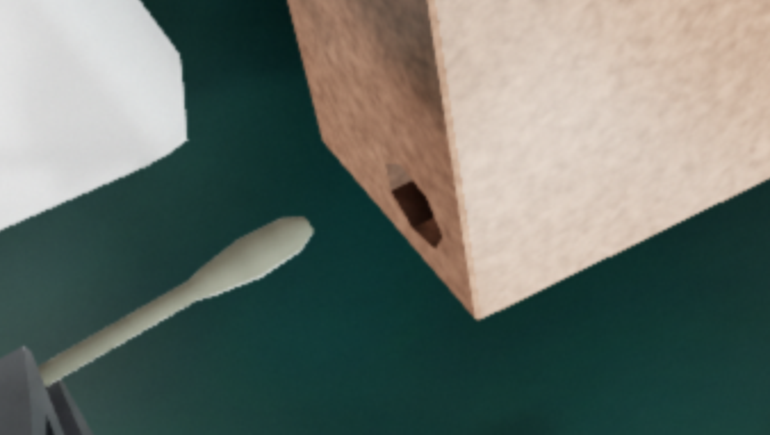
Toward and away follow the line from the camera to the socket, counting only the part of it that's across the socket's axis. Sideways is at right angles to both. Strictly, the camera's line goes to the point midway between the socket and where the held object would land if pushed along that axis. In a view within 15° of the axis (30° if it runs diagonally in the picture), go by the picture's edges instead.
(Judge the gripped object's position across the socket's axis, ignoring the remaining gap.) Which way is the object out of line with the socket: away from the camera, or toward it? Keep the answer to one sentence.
It is out of line toward the camera.

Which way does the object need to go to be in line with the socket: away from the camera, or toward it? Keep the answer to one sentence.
It needs to go away from the camera.

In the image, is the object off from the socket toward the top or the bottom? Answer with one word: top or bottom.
top

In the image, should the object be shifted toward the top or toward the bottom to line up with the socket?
Toward the bottom

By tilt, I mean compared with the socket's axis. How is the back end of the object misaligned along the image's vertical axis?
Tilted down

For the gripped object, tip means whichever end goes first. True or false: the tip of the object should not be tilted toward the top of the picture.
True
